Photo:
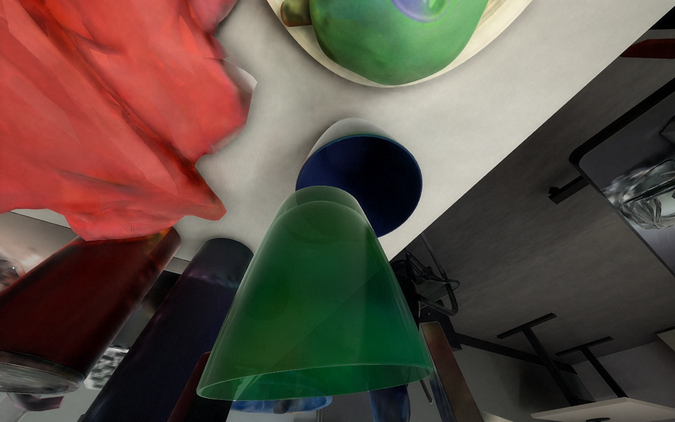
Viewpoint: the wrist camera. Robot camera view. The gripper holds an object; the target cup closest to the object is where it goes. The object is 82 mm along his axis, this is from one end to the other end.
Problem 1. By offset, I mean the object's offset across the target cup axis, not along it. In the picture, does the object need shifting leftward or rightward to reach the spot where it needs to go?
It needs shifting rightward.

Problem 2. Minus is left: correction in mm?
24.2 mm

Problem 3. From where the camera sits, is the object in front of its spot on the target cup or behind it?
behind

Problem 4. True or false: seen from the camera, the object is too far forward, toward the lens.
False

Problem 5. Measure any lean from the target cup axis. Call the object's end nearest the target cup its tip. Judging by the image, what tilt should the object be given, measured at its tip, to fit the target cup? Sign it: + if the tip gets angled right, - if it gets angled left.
3°

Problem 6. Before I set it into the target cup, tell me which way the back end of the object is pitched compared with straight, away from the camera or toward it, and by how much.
Away from the camera by 7°

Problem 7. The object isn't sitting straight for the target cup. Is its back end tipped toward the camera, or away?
Away

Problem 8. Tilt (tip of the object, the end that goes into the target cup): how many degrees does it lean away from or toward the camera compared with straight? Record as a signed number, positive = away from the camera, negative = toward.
-7°
